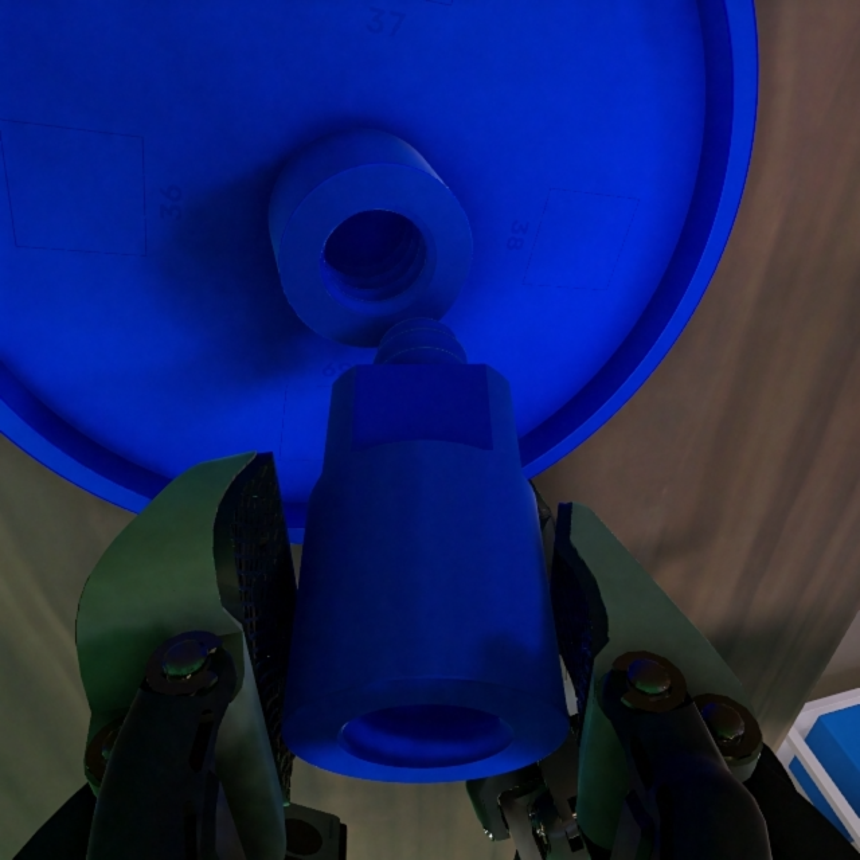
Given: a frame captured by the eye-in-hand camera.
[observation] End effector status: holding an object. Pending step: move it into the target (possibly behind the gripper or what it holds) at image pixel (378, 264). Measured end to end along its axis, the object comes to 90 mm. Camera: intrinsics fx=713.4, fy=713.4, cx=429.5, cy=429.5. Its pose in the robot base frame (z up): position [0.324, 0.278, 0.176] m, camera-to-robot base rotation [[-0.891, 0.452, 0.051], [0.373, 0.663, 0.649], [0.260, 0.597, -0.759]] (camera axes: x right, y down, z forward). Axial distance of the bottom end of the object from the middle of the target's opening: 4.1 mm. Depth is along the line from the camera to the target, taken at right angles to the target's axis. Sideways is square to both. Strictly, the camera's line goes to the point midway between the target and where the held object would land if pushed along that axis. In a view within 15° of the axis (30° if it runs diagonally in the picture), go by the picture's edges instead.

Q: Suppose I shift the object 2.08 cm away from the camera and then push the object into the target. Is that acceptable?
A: Not yet. That move goes the wrong way. Tilt the object's tail end 16° right and 4° towards the camera, pivoting on its leading end. Shift the object 2.08 cm towards the camera. Then push it straight in.

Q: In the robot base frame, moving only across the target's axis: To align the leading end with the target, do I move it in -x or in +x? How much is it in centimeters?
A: 0.03 cm +x

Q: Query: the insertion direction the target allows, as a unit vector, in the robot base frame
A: [0.00, 0.00, -1.00]

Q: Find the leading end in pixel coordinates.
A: [420, 343]

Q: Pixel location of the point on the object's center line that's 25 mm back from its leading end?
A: [421, 420]

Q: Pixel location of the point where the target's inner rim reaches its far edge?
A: [401, 310]

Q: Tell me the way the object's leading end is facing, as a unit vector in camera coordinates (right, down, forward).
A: [-0.02, -0.74, 0.68]

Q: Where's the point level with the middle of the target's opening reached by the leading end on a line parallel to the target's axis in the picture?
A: [416, 334]

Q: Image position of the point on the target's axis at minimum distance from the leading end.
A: [382, 272]
